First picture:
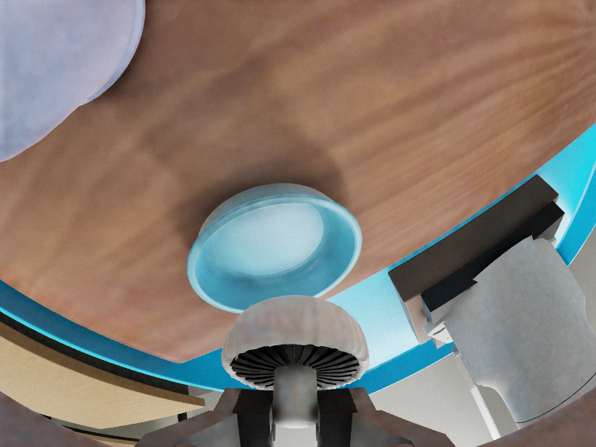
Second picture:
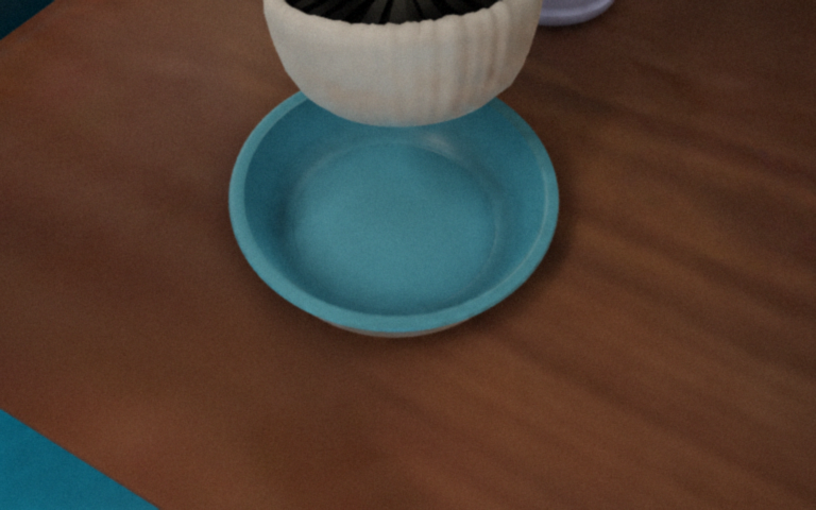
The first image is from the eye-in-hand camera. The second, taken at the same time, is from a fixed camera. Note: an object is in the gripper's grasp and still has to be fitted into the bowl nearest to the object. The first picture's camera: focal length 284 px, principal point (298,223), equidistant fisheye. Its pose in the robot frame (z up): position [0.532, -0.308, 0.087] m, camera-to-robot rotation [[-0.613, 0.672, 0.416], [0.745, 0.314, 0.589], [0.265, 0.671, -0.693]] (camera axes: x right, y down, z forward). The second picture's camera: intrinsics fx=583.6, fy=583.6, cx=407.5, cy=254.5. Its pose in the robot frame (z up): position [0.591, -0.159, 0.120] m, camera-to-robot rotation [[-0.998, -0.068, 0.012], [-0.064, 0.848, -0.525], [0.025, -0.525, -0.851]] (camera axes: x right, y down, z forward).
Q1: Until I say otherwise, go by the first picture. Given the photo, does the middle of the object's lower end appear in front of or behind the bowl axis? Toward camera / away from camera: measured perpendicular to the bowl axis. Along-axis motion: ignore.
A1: in front
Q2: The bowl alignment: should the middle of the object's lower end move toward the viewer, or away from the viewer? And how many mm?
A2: 3 mm away
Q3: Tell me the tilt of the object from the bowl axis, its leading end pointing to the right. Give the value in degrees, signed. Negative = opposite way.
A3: 15
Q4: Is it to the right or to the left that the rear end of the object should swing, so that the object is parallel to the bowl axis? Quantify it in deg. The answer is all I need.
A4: 15° right
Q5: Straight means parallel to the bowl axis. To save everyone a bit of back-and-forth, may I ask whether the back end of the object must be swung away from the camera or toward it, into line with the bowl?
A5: Away
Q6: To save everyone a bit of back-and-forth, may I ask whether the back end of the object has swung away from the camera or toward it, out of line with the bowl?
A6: Toward
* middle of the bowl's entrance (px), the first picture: (278,268)
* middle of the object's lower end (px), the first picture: (295,322)
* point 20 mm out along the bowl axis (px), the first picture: (291,311)
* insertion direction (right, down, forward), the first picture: [-0.26, -0.67, 0.69]
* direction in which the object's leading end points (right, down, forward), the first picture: [0.00, -0.62, 0.78]
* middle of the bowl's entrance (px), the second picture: (395,179)
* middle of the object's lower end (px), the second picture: (407,82)
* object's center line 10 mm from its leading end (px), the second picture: (404,28)
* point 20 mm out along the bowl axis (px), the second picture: (395,113)
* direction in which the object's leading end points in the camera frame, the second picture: [0.05, 0.74, 0.68]
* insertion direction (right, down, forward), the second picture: [-0.03, 0.52, 0.85]
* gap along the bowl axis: 26 mm
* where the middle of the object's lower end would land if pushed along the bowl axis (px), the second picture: (404,173)
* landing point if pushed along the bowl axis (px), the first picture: (278,264)
